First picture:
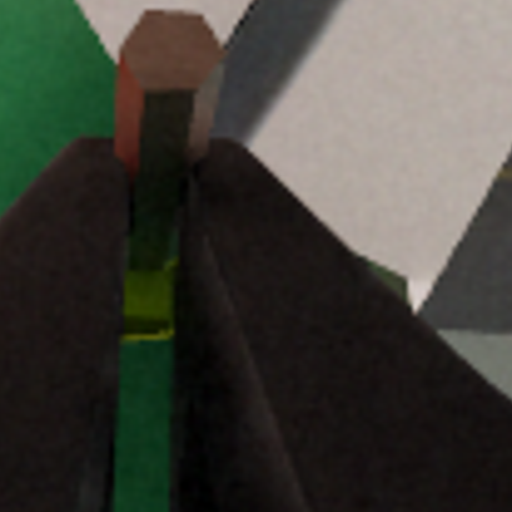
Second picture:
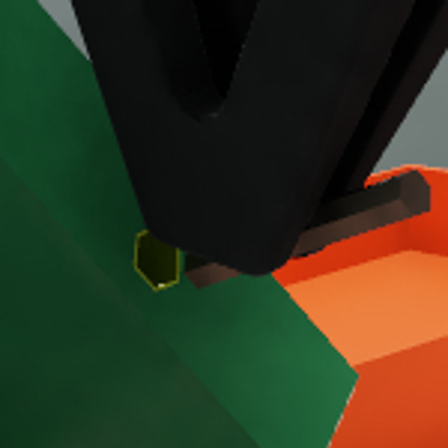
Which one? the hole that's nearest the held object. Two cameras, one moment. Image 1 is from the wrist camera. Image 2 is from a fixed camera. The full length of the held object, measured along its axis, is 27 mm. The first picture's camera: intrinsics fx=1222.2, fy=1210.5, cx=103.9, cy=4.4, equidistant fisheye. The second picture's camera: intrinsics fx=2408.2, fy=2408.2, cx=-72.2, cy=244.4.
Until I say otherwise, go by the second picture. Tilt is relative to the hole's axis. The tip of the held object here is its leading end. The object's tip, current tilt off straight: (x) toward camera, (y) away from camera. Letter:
y
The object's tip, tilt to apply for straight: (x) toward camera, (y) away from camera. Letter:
x
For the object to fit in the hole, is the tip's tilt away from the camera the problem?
Yes
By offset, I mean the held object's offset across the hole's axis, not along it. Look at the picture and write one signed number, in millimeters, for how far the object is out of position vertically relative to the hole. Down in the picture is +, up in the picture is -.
+2.2 mm
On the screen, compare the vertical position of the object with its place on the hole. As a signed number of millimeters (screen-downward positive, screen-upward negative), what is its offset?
+2.2 mm
